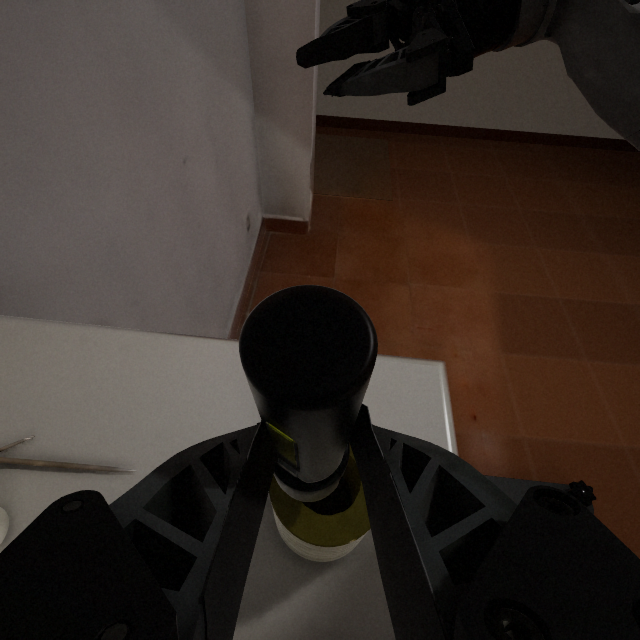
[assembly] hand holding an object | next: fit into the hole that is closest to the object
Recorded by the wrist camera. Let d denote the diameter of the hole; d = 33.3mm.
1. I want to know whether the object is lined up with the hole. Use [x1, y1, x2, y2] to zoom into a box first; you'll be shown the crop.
[170, 290, 440, 560]
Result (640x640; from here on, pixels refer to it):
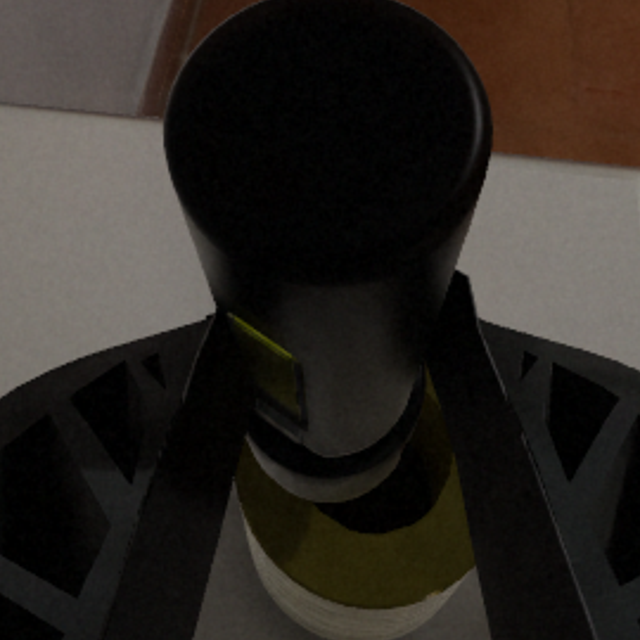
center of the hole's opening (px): (373, 447)
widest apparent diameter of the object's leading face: 167 px
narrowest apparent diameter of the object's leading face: 157 px
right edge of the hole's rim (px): (452, 460)
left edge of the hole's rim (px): (296, 434)
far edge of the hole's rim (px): (383, 369)
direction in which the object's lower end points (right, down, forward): [-0.02, 0.53, 0.85]
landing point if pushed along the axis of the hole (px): (327, 447)
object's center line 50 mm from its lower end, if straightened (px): (337, 309)
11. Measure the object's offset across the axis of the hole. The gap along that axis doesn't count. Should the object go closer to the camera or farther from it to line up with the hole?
Farther
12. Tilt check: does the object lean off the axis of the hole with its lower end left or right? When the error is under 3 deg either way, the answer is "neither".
neither
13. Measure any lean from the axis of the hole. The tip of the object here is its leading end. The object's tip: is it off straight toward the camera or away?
Away, by 7°.
